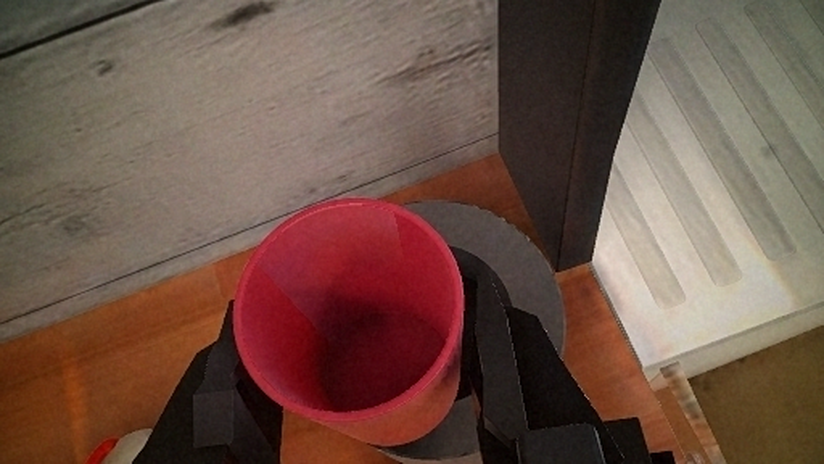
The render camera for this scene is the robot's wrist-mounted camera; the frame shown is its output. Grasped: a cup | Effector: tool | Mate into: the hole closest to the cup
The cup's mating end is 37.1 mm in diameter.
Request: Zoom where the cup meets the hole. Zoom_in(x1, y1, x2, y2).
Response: zoom_in(140, 64, 540, 464)
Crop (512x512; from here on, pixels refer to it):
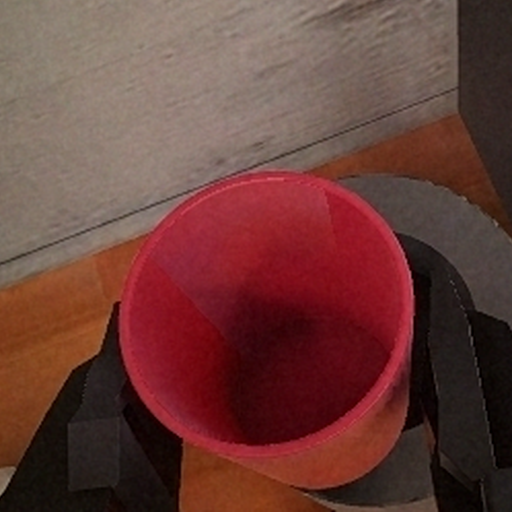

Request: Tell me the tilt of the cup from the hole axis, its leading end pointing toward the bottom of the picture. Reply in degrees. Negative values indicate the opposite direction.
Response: +3

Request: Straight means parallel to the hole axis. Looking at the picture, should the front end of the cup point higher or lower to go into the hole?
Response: higher

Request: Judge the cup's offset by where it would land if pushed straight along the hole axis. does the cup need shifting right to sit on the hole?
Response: yes

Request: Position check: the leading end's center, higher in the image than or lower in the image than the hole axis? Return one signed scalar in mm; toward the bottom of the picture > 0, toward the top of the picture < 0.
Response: +13.8

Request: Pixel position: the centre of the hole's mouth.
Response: [372, 329]

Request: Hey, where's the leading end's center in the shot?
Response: [319, 396]

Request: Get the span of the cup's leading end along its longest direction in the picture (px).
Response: 182 px

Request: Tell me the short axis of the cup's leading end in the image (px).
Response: 175 px

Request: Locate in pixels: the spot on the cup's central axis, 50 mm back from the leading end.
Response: [269, 315]

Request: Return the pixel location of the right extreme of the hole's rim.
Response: [478, 326]

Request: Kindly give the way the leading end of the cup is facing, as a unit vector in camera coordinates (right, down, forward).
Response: [0.11, 0.40, 0.91]

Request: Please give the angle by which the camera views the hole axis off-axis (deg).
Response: 15°

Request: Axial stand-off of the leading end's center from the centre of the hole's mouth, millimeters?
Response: Hard to tell when looking along the axis: probably 0 to 18 mm. A look from the side would settle it.

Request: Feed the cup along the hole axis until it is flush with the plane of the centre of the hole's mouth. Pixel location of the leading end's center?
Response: [322, 401]

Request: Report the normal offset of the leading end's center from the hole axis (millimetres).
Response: 16.9 mm
